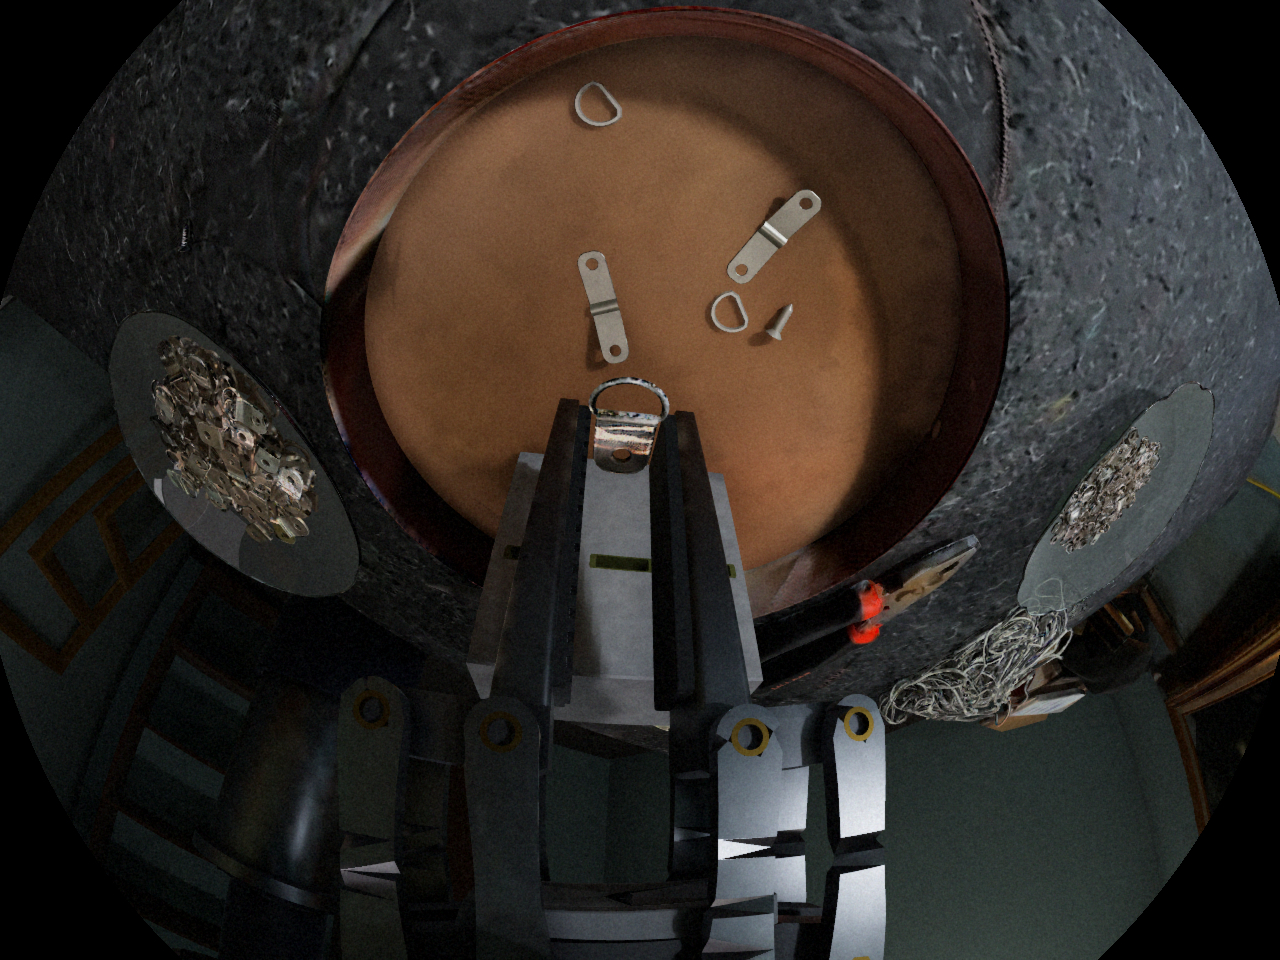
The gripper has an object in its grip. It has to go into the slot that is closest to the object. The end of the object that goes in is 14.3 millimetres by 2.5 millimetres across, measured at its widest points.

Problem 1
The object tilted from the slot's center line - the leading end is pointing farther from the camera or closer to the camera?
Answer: Farther

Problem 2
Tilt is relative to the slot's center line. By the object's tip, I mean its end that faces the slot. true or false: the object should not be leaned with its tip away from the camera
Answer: true

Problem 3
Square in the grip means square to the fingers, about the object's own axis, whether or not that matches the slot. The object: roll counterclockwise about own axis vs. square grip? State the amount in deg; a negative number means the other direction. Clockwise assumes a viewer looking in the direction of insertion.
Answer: -2

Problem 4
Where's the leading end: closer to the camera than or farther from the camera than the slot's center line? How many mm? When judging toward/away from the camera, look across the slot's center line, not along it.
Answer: Farther, 3.6 mm

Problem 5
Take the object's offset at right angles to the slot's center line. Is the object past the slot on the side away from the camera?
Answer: Yes

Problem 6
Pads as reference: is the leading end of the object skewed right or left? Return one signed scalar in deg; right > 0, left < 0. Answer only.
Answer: +1

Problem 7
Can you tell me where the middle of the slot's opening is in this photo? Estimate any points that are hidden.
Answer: (622, 563)

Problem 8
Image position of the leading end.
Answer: (618, 472)

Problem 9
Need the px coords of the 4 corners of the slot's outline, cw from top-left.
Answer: (595, 555), (648, 559), (648, 571), (595, 566)

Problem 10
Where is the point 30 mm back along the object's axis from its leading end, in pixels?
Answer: (633, 379)

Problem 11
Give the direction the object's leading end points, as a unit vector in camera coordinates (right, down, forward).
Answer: [-0.14, 0.66, 0.74]

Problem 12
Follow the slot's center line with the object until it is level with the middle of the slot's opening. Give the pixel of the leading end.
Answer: (606, 551)
